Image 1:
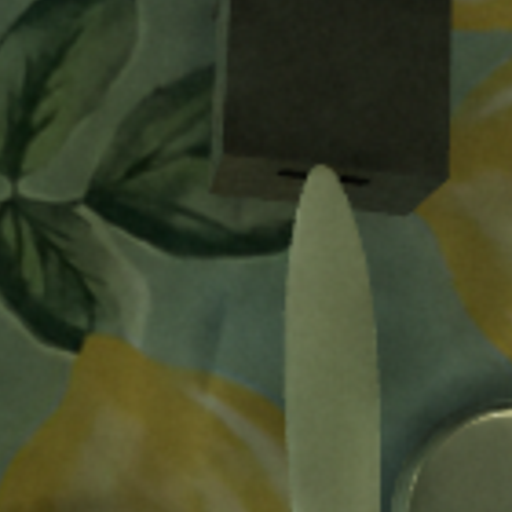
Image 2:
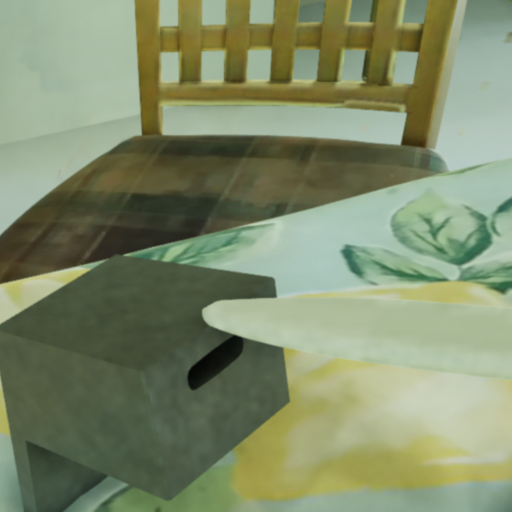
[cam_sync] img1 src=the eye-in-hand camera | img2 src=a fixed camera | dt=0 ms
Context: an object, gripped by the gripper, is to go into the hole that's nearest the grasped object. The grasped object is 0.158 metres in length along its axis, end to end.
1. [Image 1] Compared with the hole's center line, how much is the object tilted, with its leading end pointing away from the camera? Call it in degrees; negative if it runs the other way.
0
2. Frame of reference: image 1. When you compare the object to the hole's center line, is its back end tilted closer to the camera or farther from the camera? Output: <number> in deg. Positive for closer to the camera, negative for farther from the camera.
0
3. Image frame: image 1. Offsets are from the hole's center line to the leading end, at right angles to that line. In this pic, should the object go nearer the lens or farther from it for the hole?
Farther
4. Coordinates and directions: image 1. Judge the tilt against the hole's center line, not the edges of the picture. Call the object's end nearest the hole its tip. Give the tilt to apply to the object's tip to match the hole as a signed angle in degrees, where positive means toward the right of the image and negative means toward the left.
+6°
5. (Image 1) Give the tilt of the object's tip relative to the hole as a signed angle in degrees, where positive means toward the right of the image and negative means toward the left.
-6°
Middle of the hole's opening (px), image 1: x=323, y=177
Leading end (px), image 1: x=321, y=165
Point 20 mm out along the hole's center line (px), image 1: x=316, y=314
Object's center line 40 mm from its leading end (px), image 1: x=334, y=462
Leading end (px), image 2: x=204, y=311
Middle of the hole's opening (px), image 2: x=216, y=361
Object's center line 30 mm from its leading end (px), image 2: x=420, y=335
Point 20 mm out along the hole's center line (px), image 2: x=337, y=391
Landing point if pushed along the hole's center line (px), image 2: x=198, y=310
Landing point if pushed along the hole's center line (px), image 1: x=321, y=157
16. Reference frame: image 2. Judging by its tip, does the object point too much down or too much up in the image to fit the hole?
down
